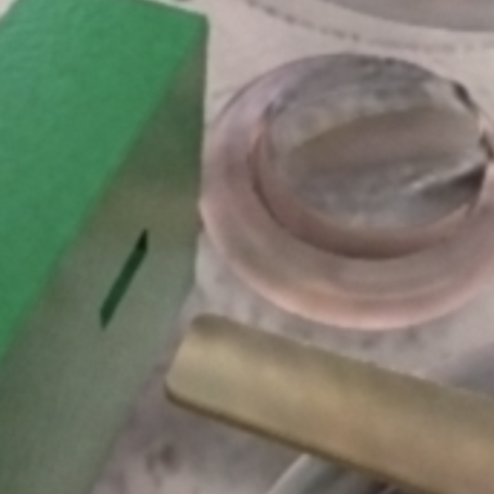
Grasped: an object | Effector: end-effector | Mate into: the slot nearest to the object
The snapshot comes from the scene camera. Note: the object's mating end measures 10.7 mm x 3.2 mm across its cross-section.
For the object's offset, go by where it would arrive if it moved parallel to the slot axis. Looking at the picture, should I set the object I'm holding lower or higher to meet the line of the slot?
higher

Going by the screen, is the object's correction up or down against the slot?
The correction is up on the screen.

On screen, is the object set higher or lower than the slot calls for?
lower

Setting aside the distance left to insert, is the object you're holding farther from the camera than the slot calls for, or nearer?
Nearer

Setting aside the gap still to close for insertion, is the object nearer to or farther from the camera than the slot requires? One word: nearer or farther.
nearer
